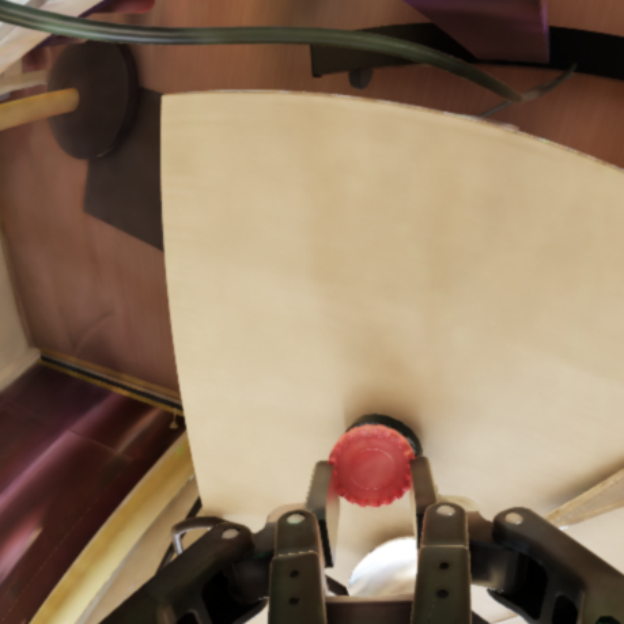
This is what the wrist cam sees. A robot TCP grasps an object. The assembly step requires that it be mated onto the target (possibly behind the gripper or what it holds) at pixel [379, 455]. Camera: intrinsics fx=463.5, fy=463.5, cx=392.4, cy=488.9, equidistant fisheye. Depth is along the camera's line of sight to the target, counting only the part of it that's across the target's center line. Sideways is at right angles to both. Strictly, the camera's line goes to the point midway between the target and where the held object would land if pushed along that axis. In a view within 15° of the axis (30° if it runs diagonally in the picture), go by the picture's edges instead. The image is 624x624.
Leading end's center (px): (371, 464)
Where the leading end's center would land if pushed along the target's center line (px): (380, 448)
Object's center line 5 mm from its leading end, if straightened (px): (367, 473)
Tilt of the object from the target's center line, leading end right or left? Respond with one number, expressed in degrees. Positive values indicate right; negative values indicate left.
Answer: -13
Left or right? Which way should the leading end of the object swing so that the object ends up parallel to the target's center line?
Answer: Right
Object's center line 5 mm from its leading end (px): (372, 470)
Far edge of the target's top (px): (366, 479)
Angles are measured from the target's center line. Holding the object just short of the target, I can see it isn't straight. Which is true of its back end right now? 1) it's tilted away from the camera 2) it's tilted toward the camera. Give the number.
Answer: 2
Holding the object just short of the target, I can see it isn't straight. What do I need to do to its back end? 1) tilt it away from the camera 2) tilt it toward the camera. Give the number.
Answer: 1
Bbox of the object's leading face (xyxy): [328, 423, 415, 501]
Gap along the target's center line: 9.3 mm
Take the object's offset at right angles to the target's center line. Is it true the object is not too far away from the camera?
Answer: Yes
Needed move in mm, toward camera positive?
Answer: -3.6 mm
